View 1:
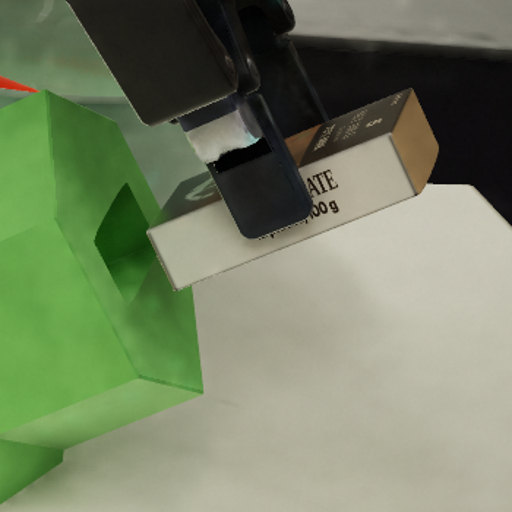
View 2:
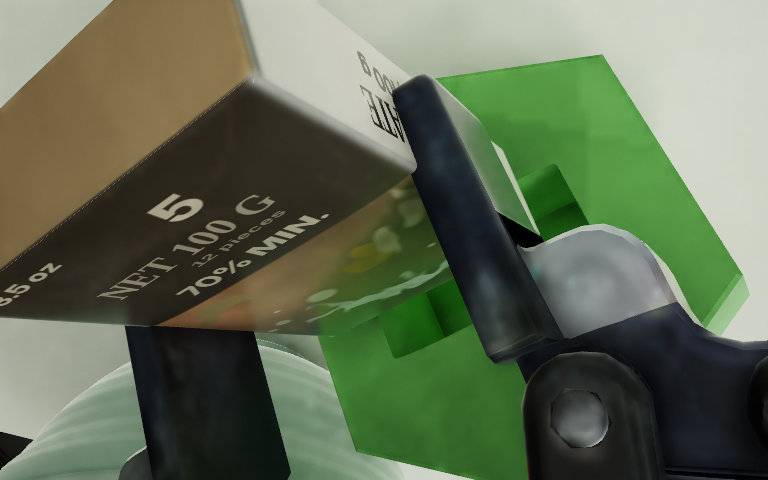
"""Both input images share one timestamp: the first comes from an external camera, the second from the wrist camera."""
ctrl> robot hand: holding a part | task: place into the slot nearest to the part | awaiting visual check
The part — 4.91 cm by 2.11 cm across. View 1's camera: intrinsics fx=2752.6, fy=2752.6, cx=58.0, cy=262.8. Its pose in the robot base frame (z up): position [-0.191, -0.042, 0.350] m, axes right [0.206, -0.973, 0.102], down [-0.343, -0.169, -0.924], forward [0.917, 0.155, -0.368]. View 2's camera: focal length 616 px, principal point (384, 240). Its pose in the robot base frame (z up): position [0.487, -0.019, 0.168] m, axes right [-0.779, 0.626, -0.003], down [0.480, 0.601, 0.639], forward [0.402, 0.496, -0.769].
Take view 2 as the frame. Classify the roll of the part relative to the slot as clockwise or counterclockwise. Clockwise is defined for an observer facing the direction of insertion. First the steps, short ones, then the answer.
Across its leading end, its midline runs from (397, 202) to (429, 291)
Matched to the slot, that would run from (395, 203) to (431, 290)
So it's rolled about 3° clockwise
So: Clockwise
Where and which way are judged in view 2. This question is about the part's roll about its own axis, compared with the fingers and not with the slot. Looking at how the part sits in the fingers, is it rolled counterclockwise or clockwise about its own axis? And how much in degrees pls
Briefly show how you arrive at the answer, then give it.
Across its leading end, its midline runs from (397, 202) to (429, 291)
Square in the fingers, that would run from (396, 203) to (430, 291)
So it's rolled about 2° clockwise
So: Clockwise, 2 degrees
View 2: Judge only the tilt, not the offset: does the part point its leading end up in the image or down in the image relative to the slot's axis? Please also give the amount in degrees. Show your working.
Leading end at (413, 245)
50 mm back along its center line: (233, 187)
If it were straight, that would be at (232, 193)
The difference has a component of 6.0 px up in the image
At about 7.46 px/mm, that's 6.0 / 7.46 = 0.8 mm
Its tail end leans asin(0.8 / 50) = 1° that way, so its leading end points down in the image
So: Down, 1 degree
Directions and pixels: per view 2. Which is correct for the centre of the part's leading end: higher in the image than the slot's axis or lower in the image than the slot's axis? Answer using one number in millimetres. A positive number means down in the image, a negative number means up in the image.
-0.5
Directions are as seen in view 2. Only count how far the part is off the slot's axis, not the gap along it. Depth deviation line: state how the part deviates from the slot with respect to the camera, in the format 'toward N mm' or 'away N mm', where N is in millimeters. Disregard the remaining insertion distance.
away 7.6 mm
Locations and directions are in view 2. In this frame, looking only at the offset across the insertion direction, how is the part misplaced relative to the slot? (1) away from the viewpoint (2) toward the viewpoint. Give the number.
1
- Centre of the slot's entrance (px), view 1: (127, 243)
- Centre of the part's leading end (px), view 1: (177, 237)
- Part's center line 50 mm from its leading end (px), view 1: (337, 173)
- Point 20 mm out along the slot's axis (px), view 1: (189, 216)
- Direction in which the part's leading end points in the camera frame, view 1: [-0.87, 0.35, 0.34]
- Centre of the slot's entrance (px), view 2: (470, 264)
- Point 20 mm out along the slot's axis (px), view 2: (426, 252)
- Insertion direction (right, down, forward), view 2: [0.52, 0.15, 0.84]
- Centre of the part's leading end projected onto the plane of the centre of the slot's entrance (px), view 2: (440, 253)
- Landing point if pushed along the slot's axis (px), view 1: (139, 253)
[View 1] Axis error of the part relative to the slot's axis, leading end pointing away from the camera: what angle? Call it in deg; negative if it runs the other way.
0
